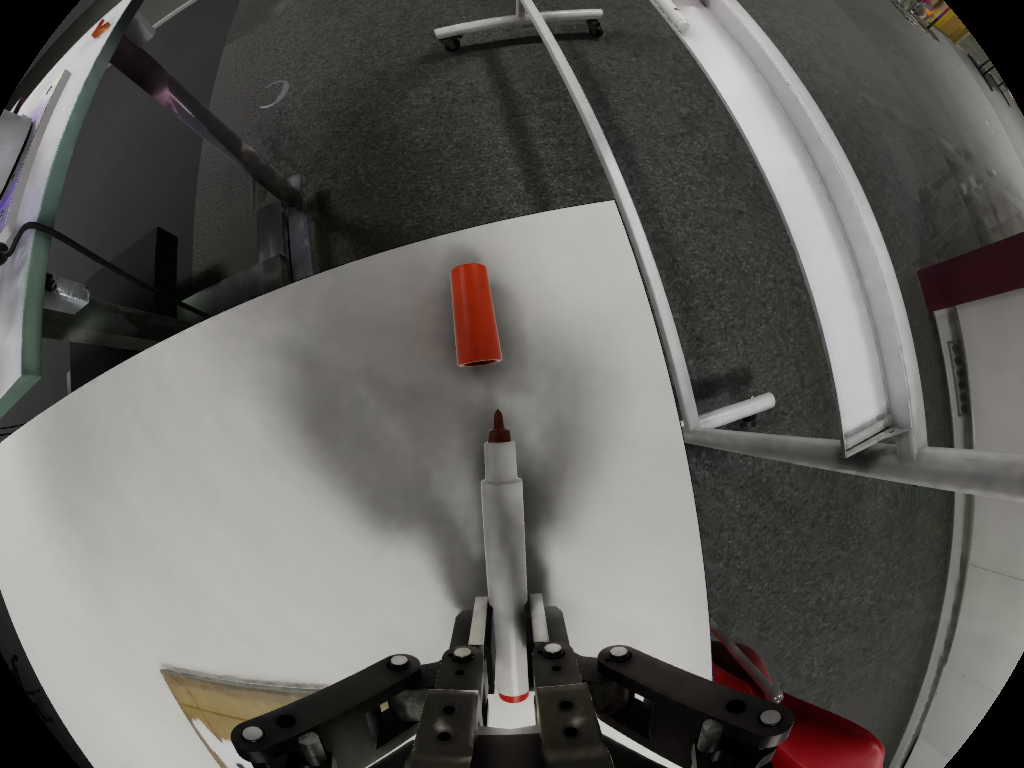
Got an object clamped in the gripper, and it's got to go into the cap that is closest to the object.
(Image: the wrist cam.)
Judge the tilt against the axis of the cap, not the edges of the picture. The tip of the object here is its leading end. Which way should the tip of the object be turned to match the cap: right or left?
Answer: Left
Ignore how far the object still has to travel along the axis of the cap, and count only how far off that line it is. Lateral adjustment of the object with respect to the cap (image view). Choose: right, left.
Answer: Left
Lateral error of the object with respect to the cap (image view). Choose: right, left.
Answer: Right
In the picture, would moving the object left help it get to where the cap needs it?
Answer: Yes
